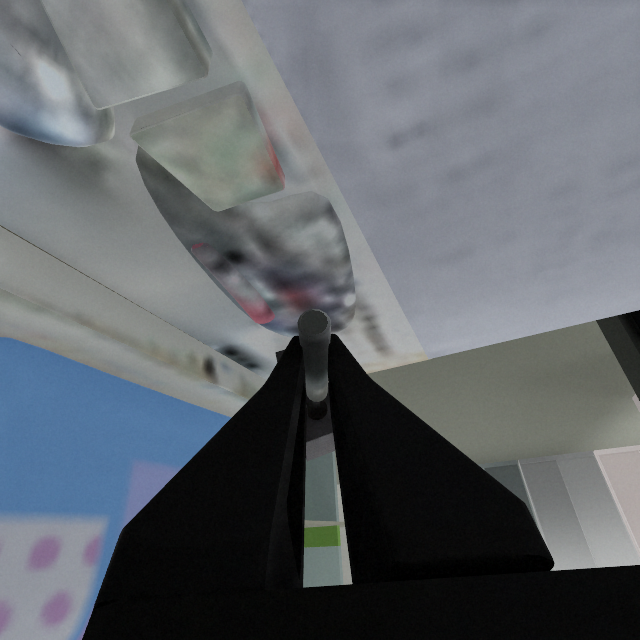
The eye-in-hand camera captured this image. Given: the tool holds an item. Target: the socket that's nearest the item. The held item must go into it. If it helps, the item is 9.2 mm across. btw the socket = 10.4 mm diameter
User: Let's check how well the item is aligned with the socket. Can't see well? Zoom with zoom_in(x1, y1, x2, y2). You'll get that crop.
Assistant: zoom_in(260, 350, 370, 460)
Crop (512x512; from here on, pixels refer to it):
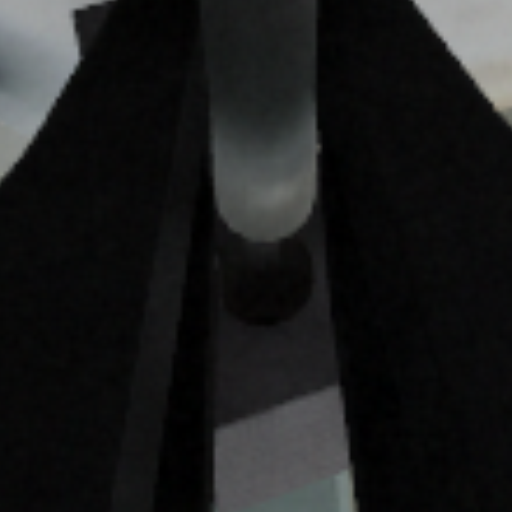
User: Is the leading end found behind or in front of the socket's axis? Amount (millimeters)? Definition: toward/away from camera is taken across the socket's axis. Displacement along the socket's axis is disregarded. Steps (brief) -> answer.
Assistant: Leading end at (265, 195), socket at (263, 274)
Gap along the axis ≈ 15.3 mm
Pushed straight in, it lands at (265, 249)
Its miss has a component of 24.6 px away from the viewer
Scale that way ≈ 9.78 px/mm
Offset = 24.6 / 9.78 = 2.5 mm
Answer: 2.5 mm behind
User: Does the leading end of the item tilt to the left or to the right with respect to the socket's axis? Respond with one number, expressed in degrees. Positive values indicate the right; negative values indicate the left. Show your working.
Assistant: Leading end at (265, 195)
30 mm back along its center line: (260, 83)
If it were straight, that would be at (264, 56)
The difference has a component of 4.5 px to the left
At about 13.04 px/mm, that's 4.5 / 13.04 = 0.3 mm
Its rear end leans asin(0.3 / 30) = 1° that way, so its leading end points to the right
Answer: +1
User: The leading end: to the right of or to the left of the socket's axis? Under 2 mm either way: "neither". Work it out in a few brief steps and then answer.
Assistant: Leading end at (265, 195), socket at (263, 274)
Gap along the axis ≈ 15.3 mm
Pushed straight in, it lands at (265, 249)
Its miss has a component of 1.9 px to the right
Scale that way ≈ 10.0 px/mm
Offset = 1.9 / 10.0 = 0.2 mm
Answer: neither
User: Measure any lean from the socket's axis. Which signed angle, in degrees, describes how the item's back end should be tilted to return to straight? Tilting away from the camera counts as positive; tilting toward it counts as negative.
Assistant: +4°
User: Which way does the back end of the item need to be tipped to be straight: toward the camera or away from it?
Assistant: The back end needs to be tipped away from the camera.
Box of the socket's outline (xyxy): [212, 224, 314, 326]
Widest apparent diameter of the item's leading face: 99 px
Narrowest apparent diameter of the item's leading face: 95 px
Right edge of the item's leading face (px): (314, 195)
